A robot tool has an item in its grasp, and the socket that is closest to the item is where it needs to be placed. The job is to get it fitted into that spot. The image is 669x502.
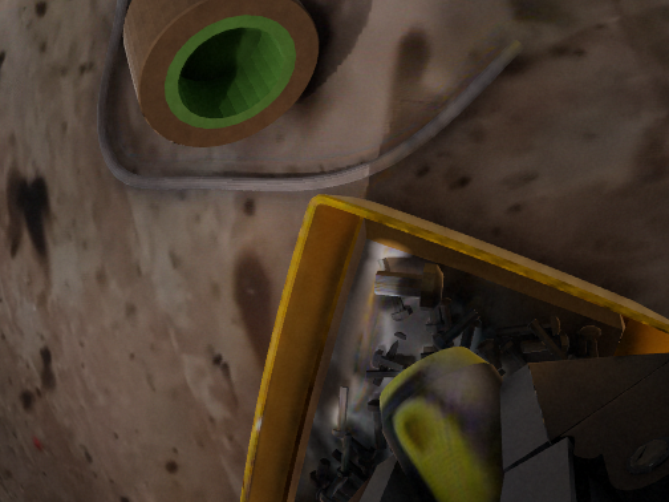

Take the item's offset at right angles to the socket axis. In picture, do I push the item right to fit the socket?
No

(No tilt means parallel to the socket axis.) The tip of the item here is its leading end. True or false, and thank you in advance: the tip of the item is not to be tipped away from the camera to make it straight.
True

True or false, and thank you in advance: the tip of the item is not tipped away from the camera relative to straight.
False

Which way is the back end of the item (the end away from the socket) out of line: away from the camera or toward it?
Toward it

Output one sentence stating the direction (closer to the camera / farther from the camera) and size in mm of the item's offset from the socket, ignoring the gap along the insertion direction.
The item is 13.3 mm farther from the camera.
